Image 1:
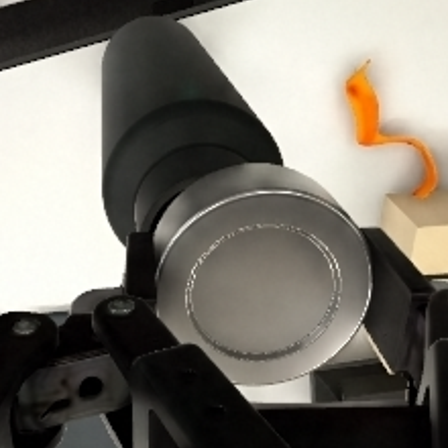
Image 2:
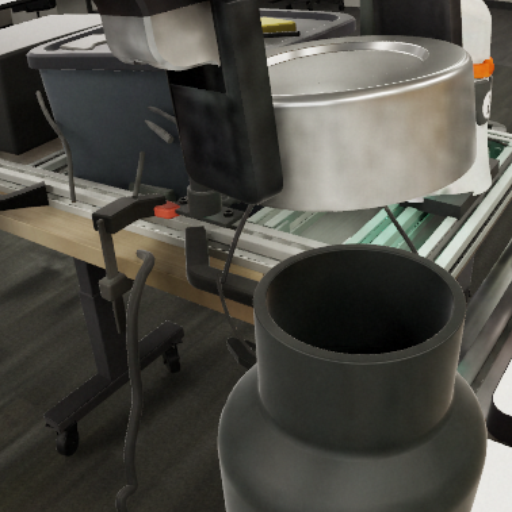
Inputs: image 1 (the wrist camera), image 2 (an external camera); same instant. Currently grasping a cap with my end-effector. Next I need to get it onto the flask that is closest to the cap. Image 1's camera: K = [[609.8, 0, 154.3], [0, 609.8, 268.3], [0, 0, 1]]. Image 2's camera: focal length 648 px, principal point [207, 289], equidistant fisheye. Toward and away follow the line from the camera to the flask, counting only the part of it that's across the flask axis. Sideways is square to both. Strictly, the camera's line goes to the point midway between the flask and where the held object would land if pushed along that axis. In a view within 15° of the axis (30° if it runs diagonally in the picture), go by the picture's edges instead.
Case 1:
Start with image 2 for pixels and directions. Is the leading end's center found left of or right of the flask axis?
Left
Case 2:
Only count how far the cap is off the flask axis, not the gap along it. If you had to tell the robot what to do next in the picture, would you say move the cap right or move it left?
I'd say move it right.
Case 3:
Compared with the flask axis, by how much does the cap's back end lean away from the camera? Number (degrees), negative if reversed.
1
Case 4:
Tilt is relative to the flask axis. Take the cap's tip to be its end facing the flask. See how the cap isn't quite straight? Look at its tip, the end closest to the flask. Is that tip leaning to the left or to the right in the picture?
Right
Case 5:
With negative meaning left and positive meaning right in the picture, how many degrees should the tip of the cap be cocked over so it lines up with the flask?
-5°
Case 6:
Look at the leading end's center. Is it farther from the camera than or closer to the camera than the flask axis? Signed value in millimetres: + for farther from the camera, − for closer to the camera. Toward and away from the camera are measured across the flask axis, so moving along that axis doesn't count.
10.6
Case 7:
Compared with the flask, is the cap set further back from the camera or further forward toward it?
Further back
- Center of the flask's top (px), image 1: [211, 242]
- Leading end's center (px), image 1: [249, 260]
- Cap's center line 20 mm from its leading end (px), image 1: [262, 293]
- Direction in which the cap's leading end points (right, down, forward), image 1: [-0.02, -0.43, 0.90]
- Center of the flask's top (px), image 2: [359, 294]
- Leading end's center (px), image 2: [347, 157]
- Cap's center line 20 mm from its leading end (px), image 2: [336, 68]
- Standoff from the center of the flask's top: 28.8 mm
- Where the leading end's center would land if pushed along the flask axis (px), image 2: [347, 270]
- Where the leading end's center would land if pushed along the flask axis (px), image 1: [230, 216]
